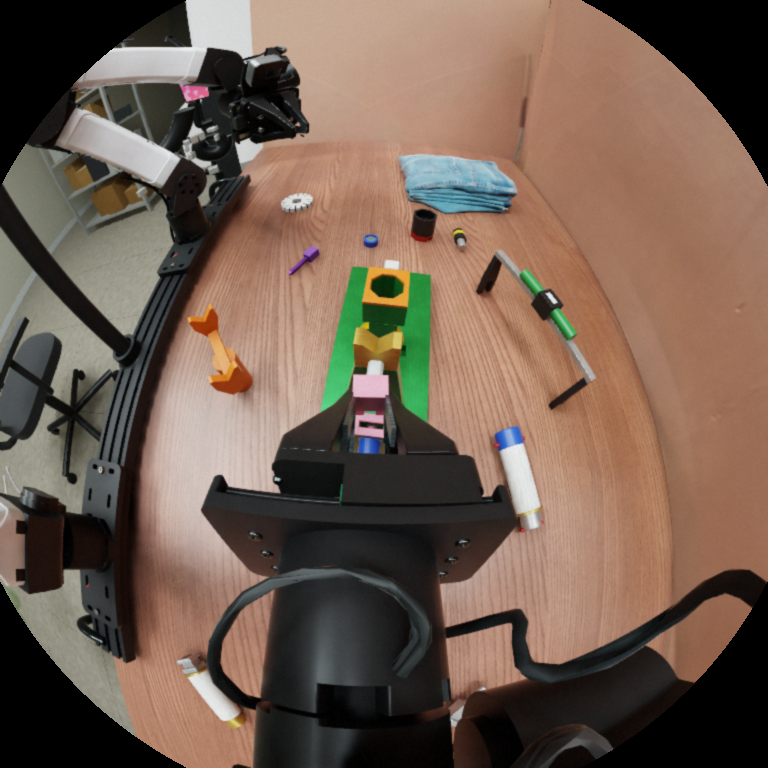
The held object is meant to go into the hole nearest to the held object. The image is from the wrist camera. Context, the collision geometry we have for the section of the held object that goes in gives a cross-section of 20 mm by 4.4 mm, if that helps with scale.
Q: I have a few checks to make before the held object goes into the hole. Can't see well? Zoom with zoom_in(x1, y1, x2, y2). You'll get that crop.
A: zoom_in(320, 380, 420, 480)
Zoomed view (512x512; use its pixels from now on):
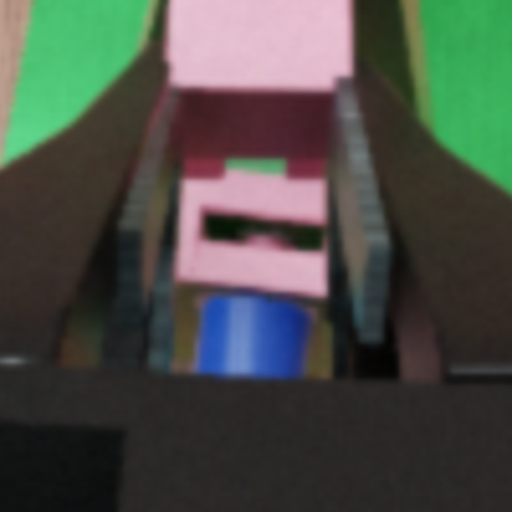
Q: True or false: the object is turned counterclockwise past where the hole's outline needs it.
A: True
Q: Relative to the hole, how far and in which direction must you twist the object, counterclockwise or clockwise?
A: Twist it 6.4° clockwise.
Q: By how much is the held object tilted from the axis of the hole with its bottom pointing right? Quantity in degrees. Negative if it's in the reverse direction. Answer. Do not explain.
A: -0.2
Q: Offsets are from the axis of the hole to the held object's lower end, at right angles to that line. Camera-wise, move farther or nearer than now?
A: Farther
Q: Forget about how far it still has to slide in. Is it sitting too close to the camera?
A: Yes
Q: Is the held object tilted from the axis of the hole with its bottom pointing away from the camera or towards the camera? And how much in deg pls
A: Towards, 0.1°
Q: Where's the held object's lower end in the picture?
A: (254, 170)
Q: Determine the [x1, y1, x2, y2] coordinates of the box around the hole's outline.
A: [199, 207, 327, 253]
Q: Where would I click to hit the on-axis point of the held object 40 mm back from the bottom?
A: (258, 48)
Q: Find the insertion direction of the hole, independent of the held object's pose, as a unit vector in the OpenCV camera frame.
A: [-0.05, 0.43, 0.90]
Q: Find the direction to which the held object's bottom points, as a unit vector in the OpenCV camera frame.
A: [-0.06, 0.43, 0.90]
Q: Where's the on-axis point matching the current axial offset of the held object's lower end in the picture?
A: (268, 124)
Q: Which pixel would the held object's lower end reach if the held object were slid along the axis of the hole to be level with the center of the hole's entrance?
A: (252, 269)
